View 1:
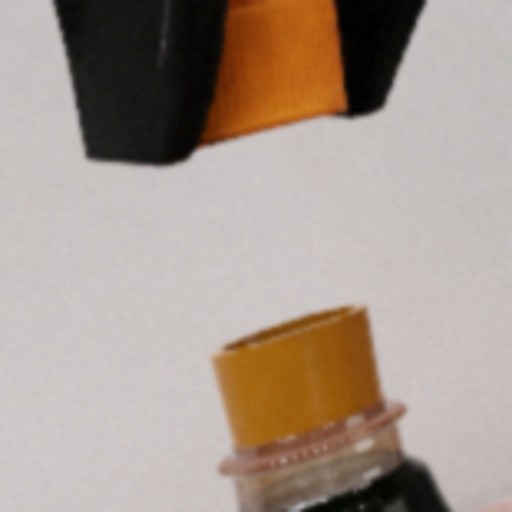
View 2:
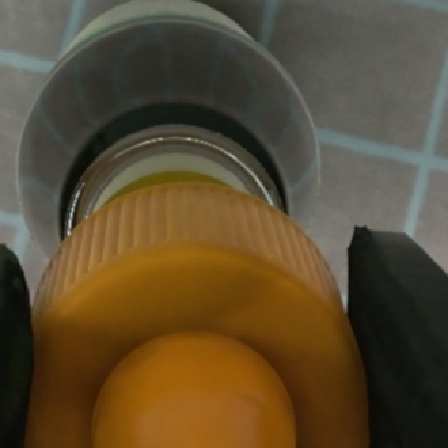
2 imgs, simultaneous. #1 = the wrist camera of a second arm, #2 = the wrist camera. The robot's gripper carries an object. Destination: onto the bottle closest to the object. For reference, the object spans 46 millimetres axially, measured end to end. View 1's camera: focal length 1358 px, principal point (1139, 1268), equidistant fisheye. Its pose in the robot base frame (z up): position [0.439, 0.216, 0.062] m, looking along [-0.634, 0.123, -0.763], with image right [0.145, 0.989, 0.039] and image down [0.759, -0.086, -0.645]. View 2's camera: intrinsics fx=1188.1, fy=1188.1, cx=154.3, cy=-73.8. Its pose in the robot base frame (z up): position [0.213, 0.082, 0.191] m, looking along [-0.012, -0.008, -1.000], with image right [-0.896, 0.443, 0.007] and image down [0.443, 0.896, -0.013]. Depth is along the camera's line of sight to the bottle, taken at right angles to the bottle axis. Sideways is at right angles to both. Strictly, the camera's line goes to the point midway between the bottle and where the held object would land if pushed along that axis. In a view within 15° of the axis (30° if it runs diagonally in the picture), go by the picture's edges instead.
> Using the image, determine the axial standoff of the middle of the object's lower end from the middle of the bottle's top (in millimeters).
32.6 mm
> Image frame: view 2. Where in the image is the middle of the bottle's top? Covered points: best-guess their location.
(177, 271)
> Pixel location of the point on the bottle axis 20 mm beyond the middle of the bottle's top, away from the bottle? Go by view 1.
(266, 208)
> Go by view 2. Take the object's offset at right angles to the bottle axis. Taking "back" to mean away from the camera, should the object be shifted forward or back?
back
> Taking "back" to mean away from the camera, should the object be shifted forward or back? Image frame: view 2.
back
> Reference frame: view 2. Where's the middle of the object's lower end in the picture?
(187, 337)
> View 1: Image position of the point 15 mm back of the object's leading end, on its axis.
(236, 44)
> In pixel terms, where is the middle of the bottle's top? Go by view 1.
(287, 327)
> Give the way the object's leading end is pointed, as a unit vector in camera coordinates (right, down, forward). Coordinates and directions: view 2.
[-0.01, -0.04, 1.00]
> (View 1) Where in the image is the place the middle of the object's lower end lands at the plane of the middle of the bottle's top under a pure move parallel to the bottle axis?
(277, 329)
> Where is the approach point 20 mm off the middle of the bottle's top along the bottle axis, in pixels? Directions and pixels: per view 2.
(182, 322)
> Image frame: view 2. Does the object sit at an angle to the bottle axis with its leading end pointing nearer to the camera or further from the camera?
Nearer
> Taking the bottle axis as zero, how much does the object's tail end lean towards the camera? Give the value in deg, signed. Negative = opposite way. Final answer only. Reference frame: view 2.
-3
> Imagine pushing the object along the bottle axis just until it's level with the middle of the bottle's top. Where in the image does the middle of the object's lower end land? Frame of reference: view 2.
(178, 251)
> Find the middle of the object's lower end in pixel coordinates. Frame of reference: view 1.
(244, 135)
